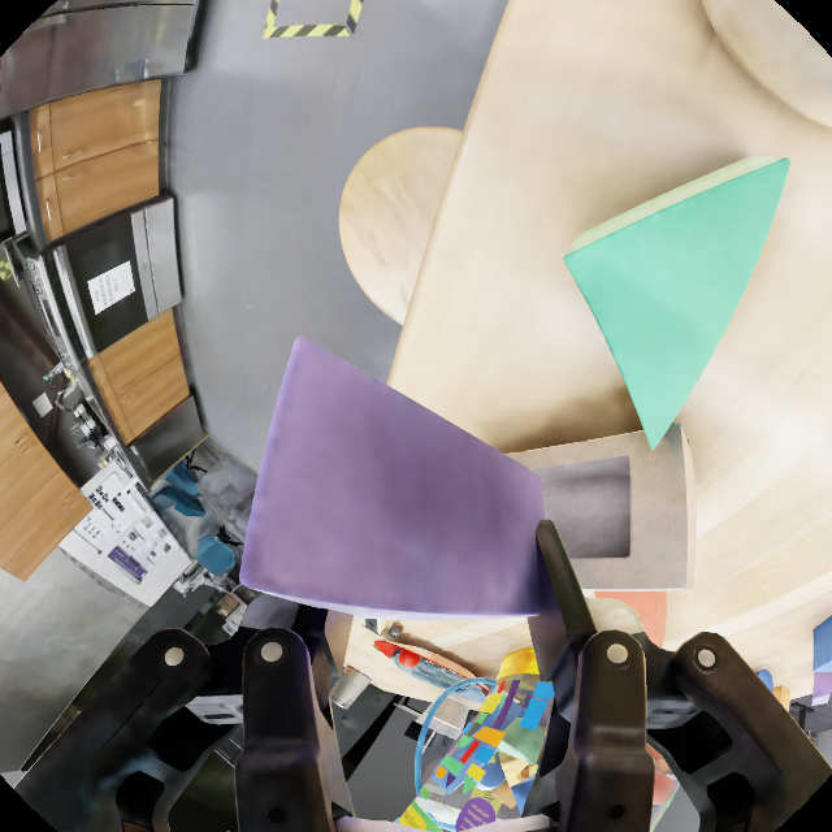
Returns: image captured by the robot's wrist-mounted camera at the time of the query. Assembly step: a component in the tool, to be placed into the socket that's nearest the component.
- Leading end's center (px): (440, 561)
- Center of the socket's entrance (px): (543, 511)
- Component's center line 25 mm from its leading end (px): (379, 547)
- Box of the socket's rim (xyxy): [467, 454, 629, 557]
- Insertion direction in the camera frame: [0.71, 0.38, 0.60]
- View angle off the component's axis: 43 degrees
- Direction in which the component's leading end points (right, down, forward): [0.71, 0.39, 0.59]
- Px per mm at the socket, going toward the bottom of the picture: 2.4
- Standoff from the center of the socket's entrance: 51.0 mm
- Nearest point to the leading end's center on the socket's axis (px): (470, 479)
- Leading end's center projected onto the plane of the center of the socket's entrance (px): (521, 573)

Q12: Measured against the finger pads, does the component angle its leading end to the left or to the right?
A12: Right

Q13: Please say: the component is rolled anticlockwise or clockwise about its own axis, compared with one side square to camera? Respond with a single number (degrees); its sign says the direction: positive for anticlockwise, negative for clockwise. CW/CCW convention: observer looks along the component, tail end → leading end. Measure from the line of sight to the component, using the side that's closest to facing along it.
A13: 15

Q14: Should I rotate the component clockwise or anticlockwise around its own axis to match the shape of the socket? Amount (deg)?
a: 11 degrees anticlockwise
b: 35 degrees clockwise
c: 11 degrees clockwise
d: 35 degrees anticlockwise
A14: c

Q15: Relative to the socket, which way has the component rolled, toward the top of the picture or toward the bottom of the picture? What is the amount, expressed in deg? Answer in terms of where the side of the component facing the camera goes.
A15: 11 degrees up
